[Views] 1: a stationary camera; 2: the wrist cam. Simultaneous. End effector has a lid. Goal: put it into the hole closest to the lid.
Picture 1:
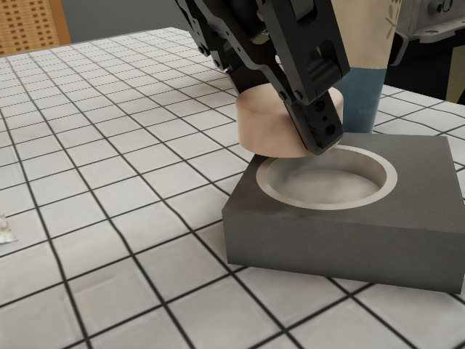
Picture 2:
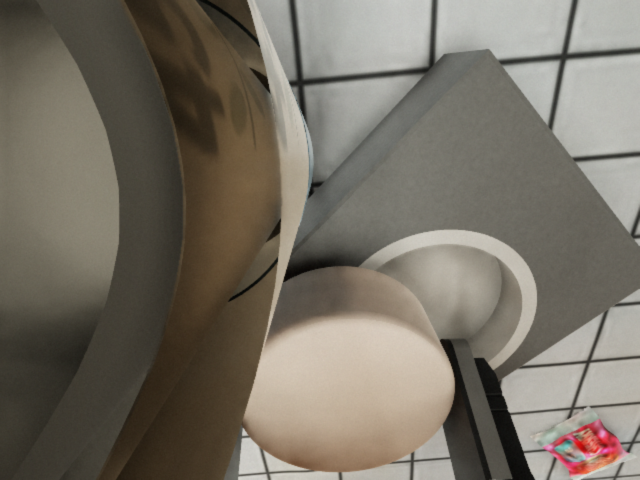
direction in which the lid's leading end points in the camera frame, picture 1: [0.08, 0.88, 0.46]
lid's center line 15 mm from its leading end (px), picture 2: (342, 377)
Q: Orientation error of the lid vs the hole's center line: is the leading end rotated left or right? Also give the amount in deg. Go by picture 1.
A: 0.6 deg left
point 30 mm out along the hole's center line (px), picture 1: (325, 122)
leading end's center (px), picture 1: (289, 135)
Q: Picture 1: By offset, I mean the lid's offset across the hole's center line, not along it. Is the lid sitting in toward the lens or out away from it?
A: out
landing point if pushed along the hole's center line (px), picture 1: (289, 150)
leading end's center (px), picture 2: (338, 344)
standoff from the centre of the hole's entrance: 9.9 mm
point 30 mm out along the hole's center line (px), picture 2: (464, 387)
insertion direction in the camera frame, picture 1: [0.09, 0.88, 0.47]
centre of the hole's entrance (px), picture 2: (432, 322)
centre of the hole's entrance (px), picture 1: (324, 172)
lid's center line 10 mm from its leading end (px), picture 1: (288, 120)
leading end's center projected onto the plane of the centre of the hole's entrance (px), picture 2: (336, 325)
